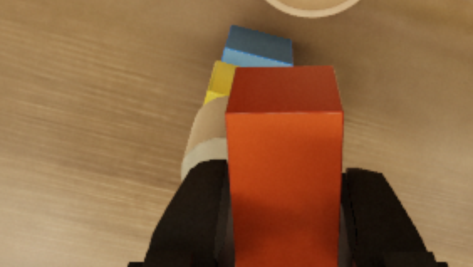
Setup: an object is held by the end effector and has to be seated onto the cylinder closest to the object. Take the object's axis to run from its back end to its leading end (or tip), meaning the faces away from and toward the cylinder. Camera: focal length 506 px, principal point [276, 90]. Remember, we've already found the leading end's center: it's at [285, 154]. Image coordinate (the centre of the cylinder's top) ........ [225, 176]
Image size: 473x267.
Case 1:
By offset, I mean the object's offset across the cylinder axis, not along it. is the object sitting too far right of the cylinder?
yes
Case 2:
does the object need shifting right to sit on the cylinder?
no
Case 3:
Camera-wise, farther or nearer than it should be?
Nearer
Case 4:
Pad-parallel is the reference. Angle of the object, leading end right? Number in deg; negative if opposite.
0
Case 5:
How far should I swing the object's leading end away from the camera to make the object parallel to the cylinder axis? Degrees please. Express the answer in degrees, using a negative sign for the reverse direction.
-1
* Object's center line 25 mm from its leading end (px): [286, 203]
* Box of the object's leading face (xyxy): [233, 65, 335, 230]
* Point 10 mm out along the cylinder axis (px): [222, 195]
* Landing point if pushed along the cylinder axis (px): [285, 151]
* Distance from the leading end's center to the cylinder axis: 22.1 mm
